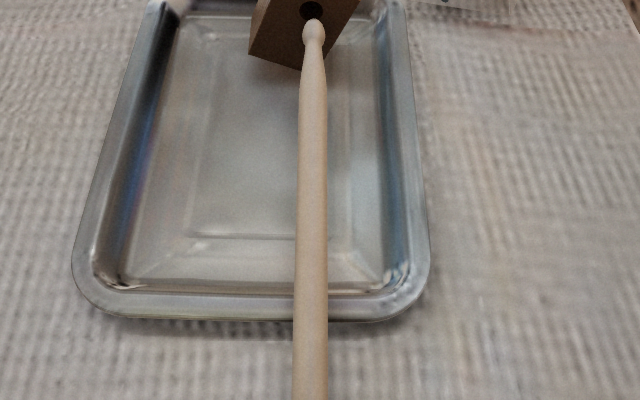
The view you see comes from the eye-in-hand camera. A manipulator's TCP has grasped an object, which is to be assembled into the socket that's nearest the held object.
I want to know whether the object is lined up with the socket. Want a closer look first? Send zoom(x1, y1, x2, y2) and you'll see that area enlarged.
zoom(250, 0, 370, 120)
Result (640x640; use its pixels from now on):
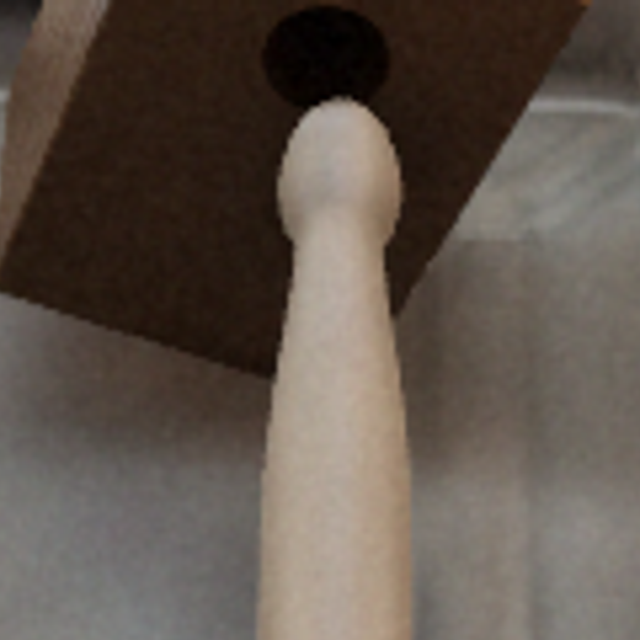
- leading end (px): x=340, y=115
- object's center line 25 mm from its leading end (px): x=339, y=292
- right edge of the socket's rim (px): x=390, y=62
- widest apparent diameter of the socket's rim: 128 px
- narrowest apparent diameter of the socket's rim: 106 px

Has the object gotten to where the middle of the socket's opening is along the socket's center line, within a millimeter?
no
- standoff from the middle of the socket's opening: 8.5 mm
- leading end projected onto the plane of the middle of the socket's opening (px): x=341, y=63
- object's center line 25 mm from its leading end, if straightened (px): x=339, y=277

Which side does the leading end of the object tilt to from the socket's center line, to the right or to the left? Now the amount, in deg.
0 degrees

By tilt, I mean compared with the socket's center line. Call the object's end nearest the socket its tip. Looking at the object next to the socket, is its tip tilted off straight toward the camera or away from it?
Its tip is tilted off toward the camera.

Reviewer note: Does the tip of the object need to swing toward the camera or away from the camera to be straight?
The tip needs to swing 5° away from the camera.

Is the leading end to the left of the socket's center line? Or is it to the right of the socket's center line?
right

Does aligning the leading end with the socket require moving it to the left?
yes
